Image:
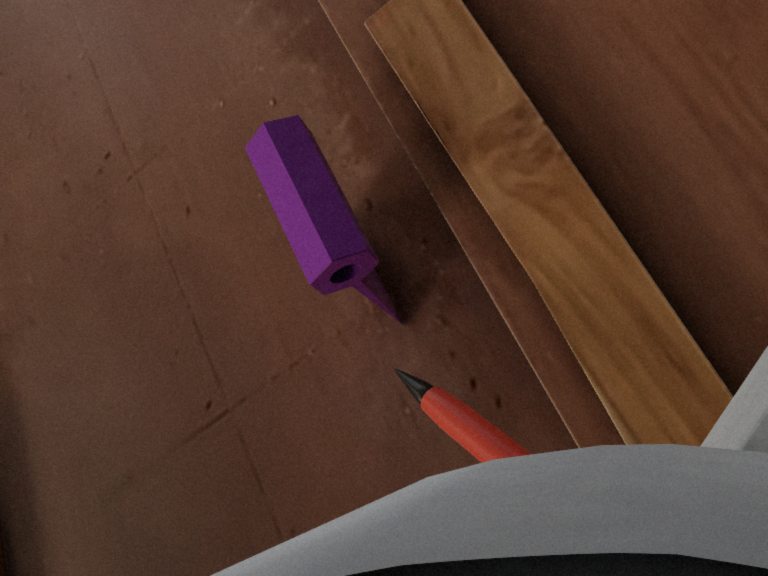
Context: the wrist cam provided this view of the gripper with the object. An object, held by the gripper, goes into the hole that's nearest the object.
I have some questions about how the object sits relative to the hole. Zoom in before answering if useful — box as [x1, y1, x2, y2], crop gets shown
[220, 200, 550, 530]
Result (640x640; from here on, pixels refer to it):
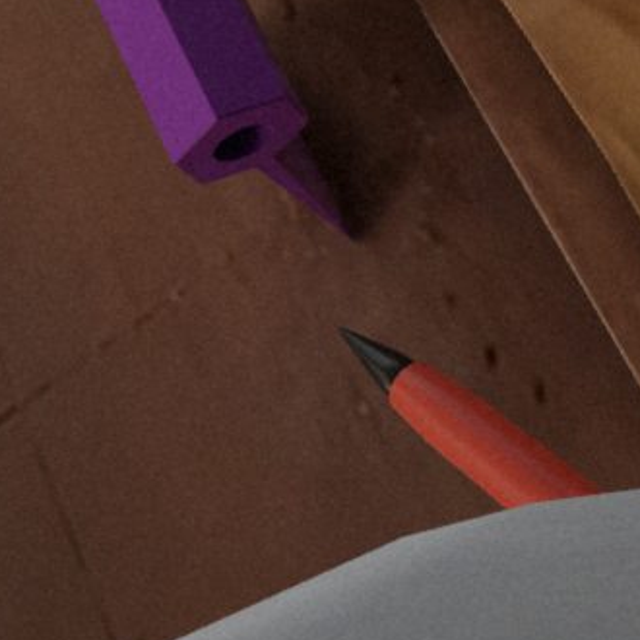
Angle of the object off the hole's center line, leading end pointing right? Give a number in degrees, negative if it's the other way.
-21
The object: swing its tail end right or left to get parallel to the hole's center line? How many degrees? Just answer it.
21° left
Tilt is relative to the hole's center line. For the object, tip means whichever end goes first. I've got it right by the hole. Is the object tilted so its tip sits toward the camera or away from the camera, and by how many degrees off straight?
Tip away from the camera, 18°
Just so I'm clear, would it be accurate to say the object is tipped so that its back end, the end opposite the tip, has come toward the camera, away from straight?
Yes
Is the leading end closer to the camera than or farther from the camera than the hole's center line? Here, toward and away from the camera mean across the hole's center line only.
Farther
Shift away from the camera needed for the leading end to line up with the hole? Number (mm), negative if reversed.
-1
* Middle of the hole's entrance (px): [243, 143]
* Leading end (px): [339, 329]
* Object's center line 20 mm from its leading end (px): [440, 409]
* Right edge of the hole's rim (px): [272, 128]
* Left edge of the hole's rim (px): [214, 157]
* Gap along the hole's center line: 32 mm
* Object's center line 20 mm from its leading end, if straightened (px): [403, 456]
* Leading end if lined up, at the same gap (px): [335, 327]
